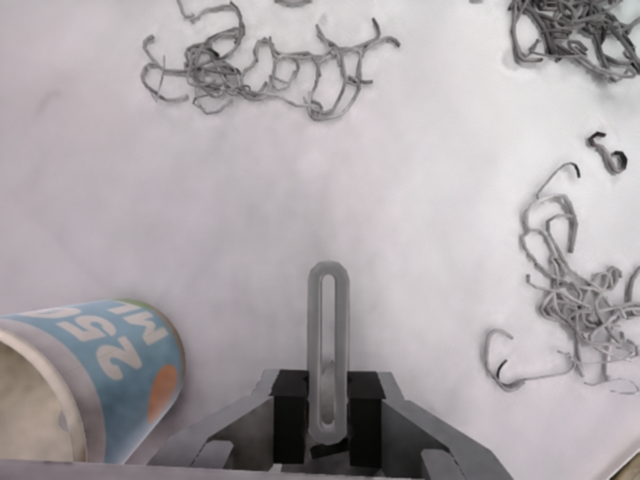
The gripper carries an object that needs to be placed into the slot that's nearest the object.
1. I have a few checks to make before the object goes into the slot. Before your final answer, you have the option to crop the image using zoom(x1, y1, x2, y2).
zoom(170, 230, 420, 480)
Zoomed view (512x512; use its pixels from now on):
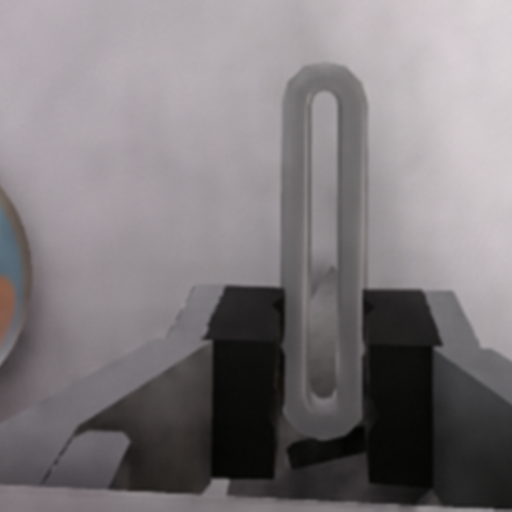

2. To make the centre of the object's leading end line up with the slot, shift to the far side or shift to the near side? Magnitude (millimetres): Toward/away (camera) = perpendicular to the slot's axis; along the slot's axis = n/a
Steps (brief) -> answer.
Leading end at (323, 435), slot at (331, 446)
Gap along the axis ≈ 3.2 mm
Pushed straight in, it lands at (328, 454)
Its miss has a component of 6.8 px to the near side
Scale that way ≈ 4.92 px/mm
Offset = 6.8 / 4.92 = 1.4 mm
Answer: 1.4 mm to the far side

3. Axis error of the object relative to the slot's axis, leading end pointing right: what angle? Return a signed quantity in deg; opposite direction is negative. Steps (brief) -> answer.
Leading end at (323, 435)
50 mm back along its center line: (324, 122)
If it were straight, that would be at (240, 134)
The difference has a component of 83.5 px right
At about 6.09 px/mm, that's 83.5 / 6.09 = 13.7 mm
Its rear end leans asin(13.7 / 50) = 16° that way, so its leading end points left
Answer: -16

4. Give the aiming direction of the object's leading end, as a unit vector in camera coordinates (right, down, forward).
[-0.01, 1.00, -0.05]

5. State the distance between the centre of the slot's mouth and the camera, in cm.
10.7 cm
